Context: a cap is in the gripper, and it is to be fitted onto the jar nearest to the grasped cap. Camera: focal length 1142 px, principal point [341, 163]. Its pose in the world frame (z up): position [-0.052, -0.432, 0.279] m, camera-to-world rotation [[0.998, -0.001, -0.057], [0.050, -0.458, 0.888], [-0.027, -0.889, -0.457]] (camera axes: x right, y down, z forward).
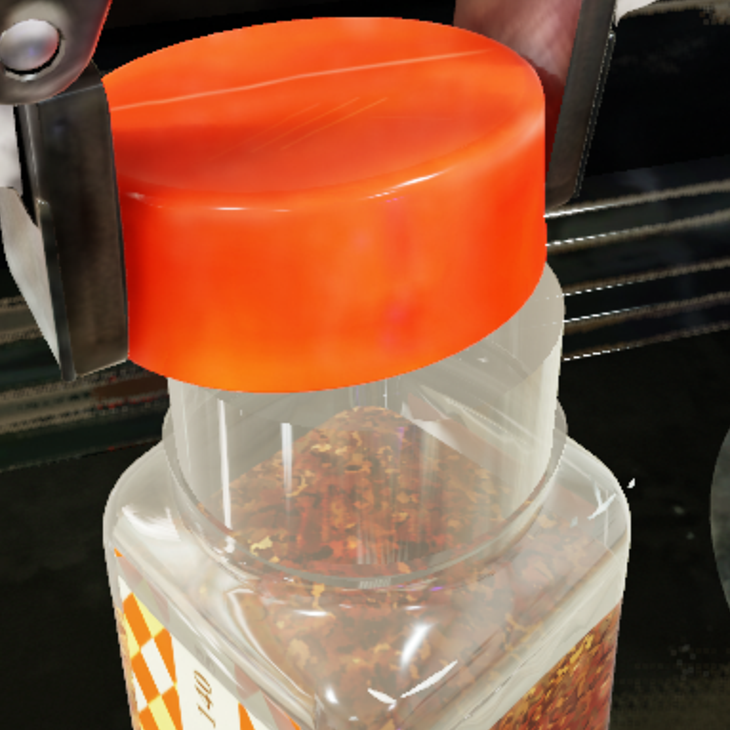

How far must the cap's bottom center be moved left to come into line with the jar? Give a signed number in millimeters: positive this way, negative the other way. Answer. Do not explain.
-5.6
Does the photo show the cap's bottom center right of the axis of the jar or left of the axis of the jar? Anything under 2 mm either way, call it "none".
left
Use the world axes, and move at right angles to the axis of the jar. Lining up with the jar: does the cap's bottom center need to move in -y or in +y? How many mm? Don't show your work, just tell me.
1.2 mm +y
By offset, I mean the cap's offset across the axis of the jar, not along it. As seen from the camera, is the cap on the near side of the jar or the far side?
near
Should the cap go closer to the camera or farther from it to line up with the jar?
Farther
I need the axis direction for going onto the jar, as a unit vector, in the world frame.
[0.00, 0.00, -1.00]
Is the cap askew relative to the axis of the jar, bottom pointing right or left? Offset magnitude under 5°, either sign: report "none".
none
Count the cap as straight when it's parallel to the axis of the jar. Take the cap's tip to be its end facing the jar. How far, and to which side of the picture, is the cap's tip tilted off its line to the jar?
3° to the right
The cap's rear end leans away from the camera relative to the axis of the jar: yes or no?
yes
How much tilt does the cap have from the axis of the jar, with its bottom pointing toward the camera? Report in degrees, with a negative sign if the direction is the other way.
2
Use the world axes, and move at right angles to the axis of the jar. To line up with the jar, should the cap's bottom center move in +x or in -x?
+x
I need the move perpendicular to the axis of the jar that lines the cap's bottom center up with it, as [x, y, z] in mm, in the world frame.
[5.5, 1.2, 0.0]
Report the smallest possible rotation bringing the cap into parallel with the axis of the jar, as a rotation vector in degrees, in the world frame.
[2, 3, 0]
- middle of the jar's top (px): [361, 294]
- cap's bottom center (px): [314, 257]
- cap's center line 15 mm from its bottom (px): [302, 146]
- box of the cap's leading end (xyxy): [86, 161, 544, 395]
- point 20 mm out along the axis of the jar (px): [357, 151]
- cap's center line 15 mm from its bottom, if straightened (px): [309, 147]
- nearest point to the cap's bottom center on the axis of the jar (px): [360, 252]
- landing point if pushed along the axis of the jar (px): [316, 299]
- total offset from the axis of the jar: 5.6 mm
